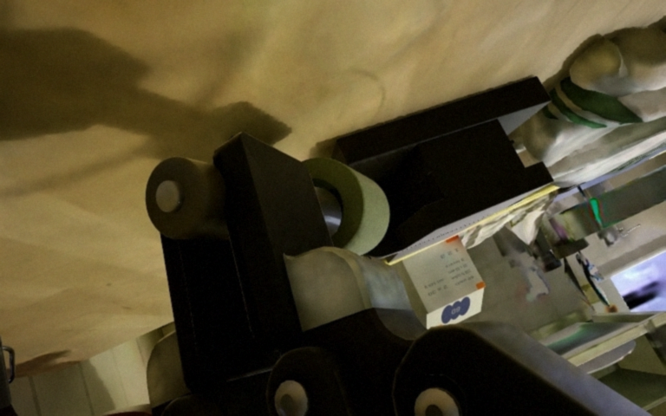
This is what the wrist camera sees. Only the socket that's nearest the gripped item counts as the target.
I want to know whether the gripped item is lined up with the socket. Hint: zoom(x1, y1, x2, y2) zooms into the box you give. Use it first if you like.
zoom(160, 80, 380, 300)
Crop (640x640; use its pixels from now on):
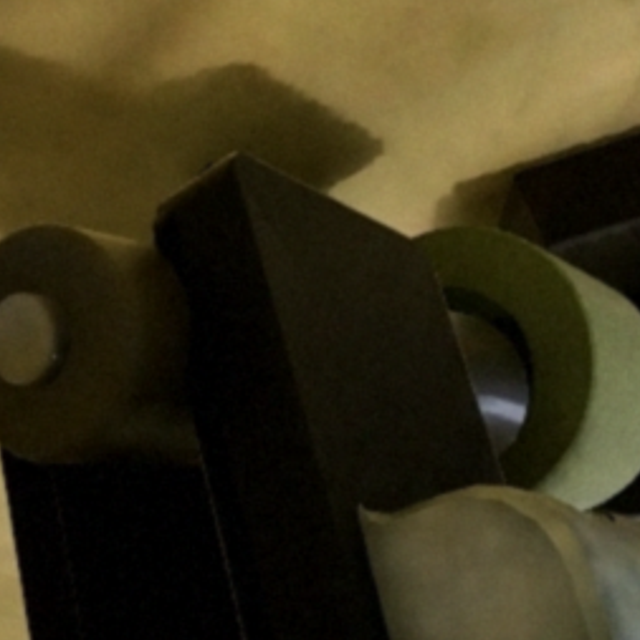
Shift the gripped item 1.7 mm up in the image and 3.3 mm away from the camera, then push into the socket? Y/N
No. Tilt the gripped item's tail end 3 degrees up in the image and 4 degrees towards the camera, pivoting on its leading end. Then make that move, and slide it straight in.
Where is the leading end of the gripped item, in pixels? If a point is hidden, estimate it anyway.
(464, 390)
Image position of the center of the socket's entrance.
(453, 369)
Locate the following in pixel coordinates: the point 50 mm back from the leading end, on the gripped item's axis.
(50, 356)
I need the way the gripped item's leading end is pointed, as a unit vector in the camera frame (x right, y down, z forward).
[0.43, 0.05, 0.90]
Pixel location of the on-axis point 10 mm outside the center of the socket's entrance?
(408, 358)
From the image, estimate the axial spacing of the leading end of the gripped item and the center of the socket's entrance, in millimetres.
4.1 mm
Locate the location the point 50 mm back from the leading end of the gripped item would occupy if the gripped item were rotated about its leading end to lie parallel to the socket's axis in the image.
(109, 315)
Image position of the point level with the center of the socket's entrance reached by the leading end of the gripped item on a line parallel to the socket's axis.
(481, 394)
